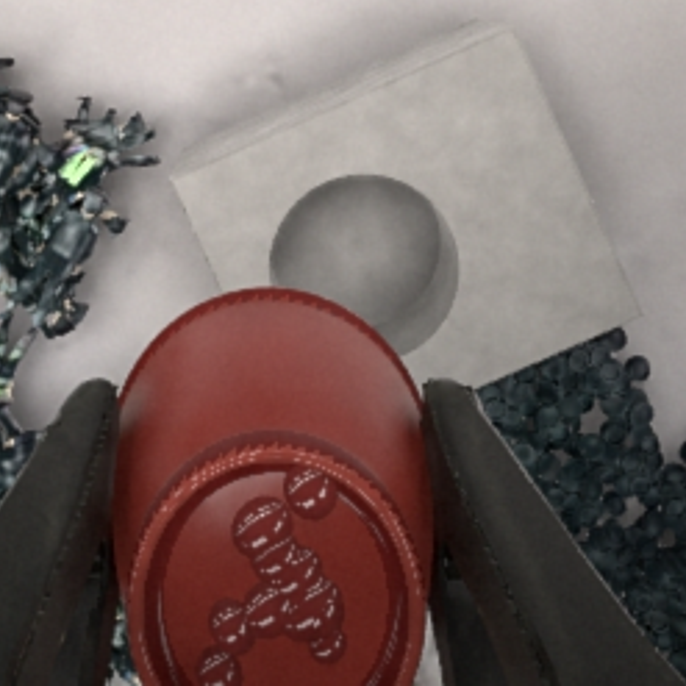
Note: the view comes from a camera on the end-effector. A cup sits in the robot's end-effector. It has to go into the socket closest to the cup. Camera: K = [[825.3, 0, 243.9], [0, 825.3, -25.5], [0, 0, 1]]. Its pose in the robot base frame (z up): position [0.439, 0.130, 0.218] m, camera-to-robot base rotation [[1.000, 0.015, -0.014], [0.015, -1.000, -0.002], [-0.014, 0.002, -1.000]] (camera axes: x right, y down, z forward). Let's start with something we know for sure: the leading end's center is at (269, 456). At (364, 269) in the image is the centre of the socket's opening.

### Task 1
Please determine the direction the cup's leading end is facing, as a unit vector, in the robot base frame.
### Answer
[0.00, -0.18, -0.98]
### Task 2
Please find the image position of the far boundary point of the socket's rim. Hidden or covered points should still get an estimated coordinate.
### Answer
(383, 362)
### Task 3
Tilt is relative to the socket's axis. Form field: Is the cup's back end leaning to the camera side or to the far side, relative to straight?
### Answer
The back end leans 10° to the camera side.
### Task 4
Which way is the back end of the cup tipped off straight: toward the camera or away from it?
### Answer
The back end is tipped toward the camera.
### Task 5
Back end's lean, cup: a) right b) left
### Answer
a
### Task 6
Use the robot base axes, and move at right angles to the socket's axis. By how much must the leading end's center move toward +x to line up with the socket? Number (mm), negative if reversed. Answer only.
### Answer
23
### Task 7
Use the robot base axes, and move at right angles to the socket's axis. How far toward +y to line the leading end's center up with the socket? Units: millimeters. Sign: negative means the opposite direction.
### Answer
-8
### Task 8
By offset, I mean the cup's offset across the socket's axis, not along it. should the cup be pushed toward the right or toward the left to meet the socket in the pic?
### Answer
toward the right
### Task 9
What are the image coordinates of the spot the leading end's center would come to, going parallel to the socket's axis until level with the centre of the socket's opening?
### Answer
(263, 230)
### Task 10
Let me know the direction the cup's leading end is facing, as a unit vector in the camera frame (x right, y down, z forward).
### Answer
[0.01, 0.18, 0.98]
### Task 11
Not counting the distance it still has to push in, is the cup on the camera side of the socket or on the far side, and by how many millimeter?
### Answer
On the camera side, 13 mm.
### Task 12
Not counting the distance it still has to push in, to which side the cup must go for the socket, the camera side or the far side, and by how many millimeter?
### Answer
To the far side, 13 mm.
